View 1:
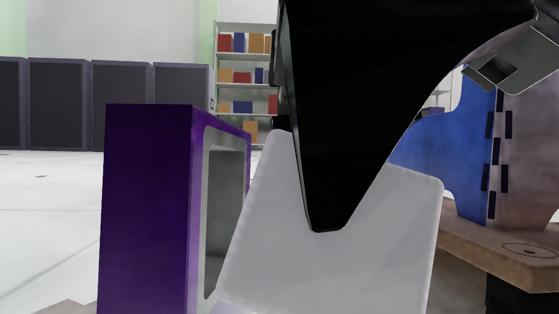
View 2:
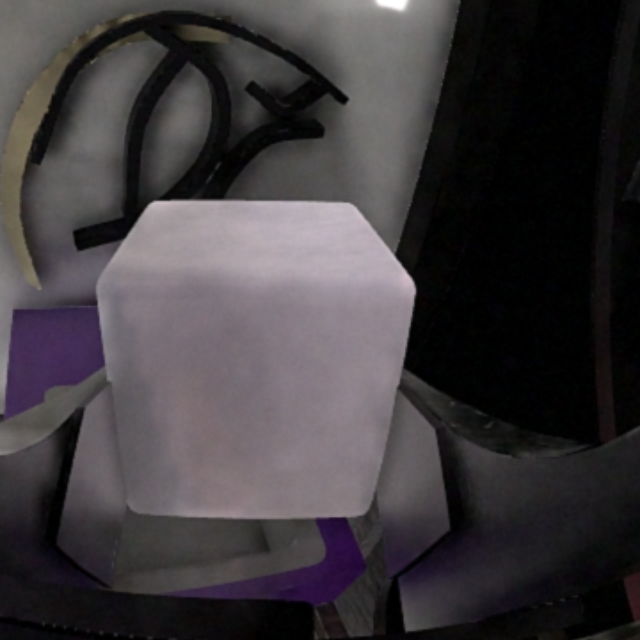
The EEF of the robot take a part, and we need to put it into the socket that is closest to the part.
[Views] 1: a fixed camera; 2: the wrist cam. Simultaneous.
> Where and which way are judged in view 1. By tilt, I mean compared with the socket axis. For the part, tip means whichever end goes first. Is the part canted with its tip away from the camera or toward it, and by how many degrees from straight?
Tip toward the camera, 7°
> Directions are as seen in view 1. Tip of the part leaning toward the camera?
Yes
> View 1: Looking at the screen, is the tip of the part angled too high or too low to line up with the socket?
Too high
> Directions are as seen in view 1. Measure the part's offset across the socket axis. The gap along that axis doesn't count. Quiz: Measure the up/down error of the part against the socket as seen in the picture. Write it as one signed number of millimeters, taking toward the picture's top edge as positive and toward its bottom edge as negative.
-1 mm
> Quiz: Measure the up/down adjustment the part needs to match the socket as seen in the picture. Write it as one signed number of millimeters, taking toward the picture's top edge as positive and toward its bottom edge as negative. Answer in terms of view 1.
+1 mm
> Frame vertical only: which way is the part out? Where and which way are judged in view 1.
Toward the bottom
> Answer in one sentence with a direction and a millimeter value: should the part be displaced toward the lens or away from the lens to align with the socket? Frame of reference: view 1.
It should be displaced 24 mm away from the lens.
